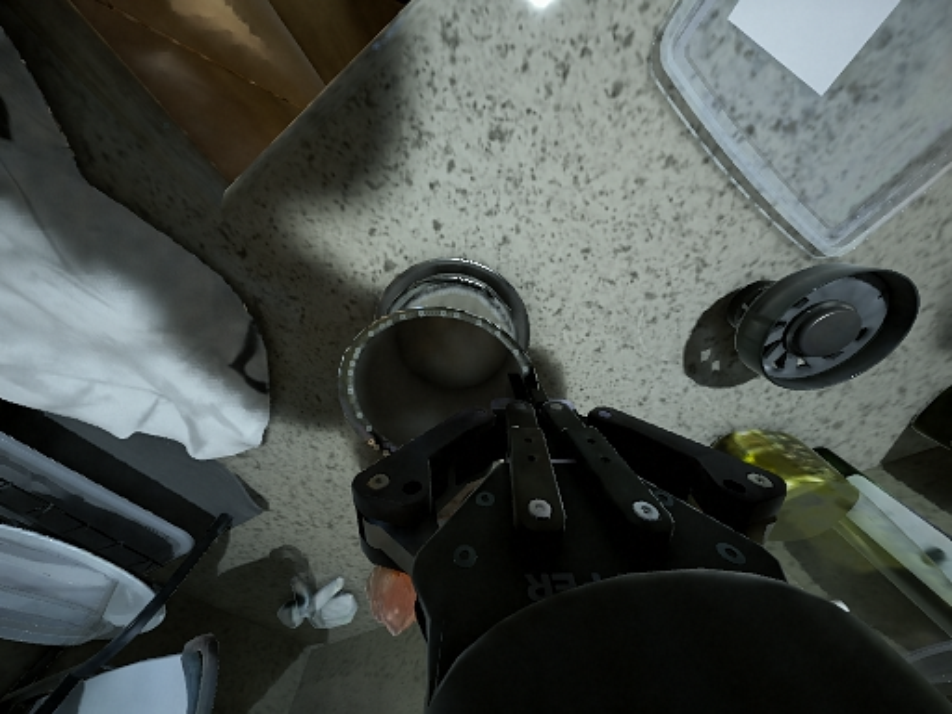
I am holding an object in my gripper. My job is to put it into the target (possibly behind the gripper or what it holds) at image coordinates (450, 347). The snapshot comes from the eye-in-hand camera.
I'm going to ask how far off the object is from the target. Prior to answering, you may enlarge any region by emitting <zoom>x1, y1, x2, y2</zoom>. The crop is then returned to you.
<zoom>320, 220, 590, 490</zoom>
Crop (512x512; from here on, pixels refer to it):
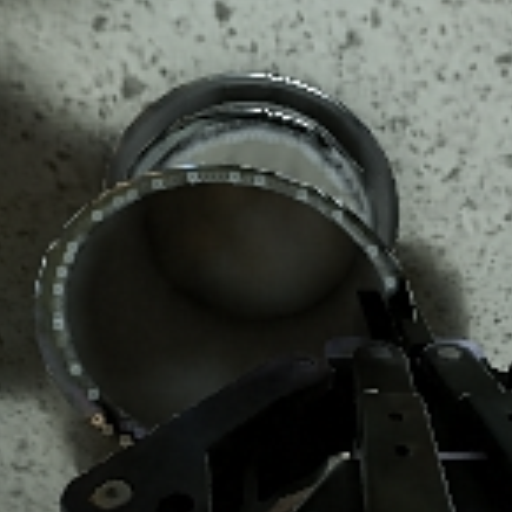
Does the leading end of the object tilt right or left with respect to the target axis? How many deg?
right, 1 deg
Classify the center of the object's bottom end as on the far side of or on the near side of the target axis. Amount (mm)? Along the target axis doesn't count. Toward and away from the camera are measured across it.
near side, 8.9 mm
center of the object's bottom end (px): (252, 228)
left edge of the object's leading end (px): (144, 207)
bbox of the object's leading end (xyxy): [143, 120, 361, 318]
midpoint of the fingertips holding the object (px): (379, 319)
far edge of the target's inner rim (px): (229, 341)
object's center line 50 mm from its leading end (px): (238, 291)
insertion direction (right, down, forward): [0.00, -0.47, 0.88]
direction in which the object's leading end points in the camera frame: [0.02, -0.46, 0.89]
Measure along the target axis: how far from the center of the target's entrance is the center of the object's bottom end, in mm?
Can't tell exactly at this size: probably 0 to 20 mm. A closer look would help.
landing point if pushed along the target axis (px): (253, 222)
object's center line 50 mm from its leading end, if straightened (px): (241, 292)
